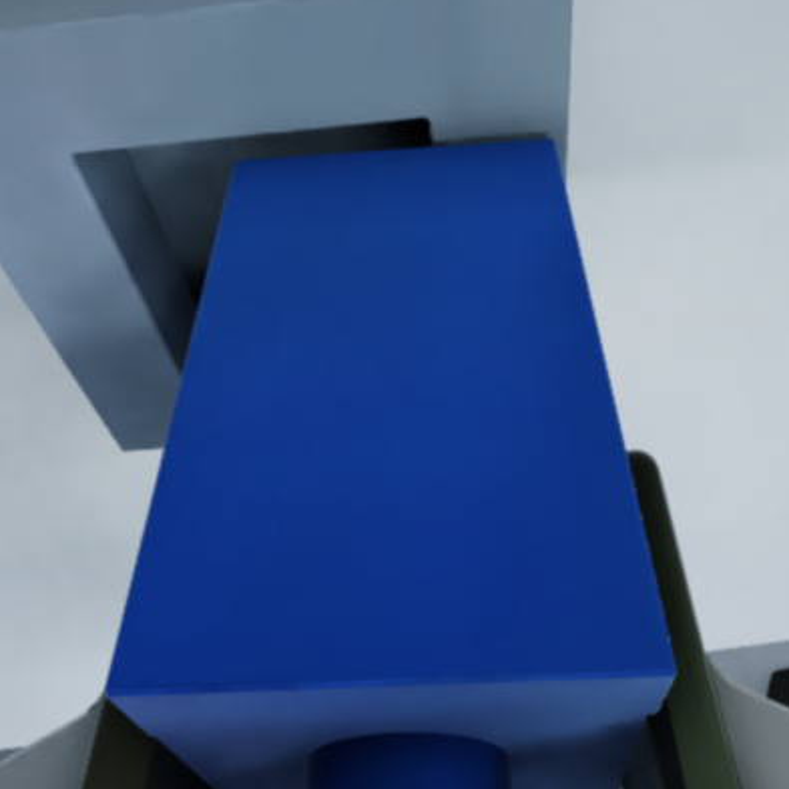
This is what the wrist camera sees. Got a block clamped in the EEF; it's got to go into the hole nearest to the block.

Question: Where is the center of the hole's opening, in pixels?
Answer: (287, 271)
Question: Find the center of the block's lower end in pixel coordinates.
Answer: (406, 265)
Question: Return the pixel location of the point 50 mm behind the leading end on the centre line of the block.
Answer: (407, 567)
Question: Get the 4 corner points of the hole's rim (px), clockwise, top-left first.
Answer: (68, 154), (429, 116), (456, 361), (184, 383)
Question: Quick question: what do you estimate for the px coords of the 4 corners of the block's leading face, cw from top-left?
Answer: (233, 158), (555, 136), (541, 348), (293, 362)
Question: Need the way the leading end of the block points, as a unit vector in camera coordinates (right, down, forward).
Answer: [-0.01, -0.73, 0.68]
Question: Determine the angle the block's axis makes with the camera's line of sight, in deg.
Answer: 43°
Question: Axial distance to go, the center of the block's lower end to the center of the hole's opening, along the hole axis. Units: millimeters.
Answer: 2 mm
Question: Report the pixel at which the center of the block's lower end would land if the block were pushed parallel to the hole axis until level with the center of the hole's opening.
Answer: (406, 257)
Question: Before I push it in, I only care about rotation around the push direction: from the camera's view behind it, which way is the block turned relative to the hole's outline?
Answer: Clockwise
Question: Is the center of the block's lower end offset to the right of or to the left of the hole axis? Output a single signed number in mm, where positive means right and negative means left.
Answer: +19
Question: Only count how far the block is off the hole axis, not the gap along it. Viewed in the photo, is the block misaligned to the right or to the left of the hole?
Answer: Right
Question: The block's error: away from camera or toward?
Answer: Toward the camera.
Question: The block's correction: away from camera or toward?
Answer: Away from the camera.
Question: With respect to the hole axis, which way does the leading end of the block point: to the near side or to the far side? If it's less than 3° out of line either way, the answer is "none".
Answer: none
